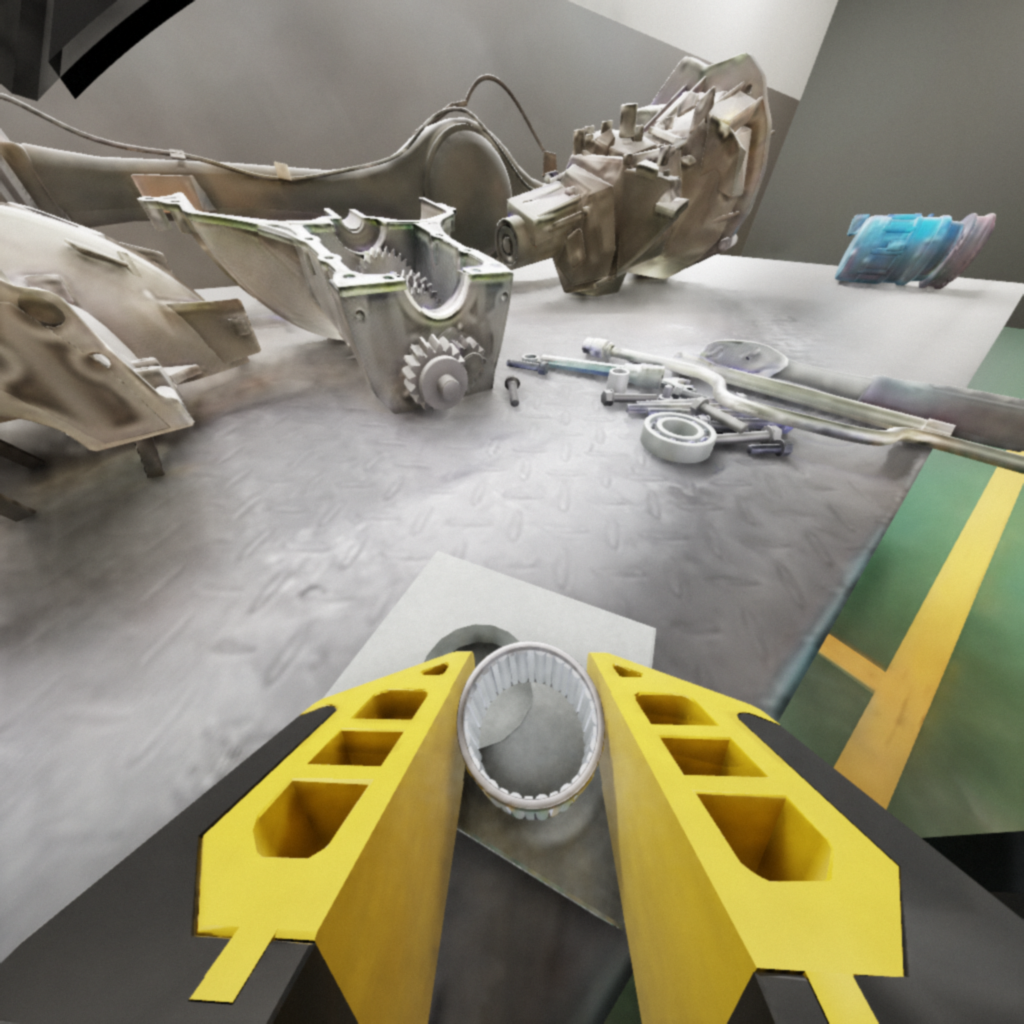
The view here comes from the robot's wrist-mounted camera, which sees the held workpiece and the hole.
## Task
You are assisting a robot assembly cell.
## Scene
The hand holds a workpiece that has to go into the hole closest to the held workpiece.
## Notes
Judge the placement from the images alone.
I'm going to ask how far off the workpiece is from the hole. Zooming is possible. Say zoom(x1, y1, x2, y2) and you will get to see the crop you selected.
zoom(250, 454, 820, 1024)
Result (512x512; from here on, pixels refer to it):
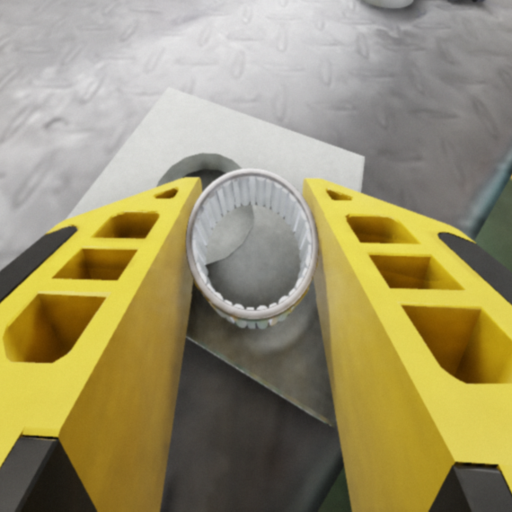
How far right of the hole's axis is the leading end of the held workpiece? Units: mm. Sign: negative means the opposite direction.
15.0
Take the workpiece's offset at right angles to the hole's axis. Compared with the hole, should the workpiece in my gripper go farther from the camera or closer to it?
It should go farther from the camera.
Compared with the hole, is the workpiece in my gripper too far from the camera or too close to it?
It's too close to the camera.
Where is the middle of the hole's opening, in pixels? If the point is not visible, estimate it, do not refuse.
x=203, y=201
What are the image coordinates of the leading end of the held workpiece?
x=252, y=256
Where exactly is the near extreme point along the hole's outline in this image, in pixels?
x=202, y=264
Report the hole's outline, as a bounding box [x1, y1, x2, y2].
[150, 152, 255, 264]
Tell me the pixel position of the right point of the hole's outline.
x=255, y=198
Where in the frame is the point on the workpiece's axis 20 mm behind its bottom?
x=251, y=234
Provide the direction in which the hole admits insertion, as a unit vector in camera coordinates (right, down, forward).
[-0.01, 0.74, 0.68]
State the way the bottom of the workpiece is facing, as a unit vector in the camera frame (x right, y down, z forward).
[0.06, 0.74, 0.67]
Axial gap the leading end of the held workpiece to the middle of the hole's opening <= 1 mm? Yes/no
no
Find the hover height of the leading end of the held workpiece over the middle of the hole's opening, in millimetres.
4.6 mm
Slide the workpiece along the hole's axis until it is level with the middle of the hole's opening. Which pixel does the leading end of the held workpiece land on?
x=252, y=260
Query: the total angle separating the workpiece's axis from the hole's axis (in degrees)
4°
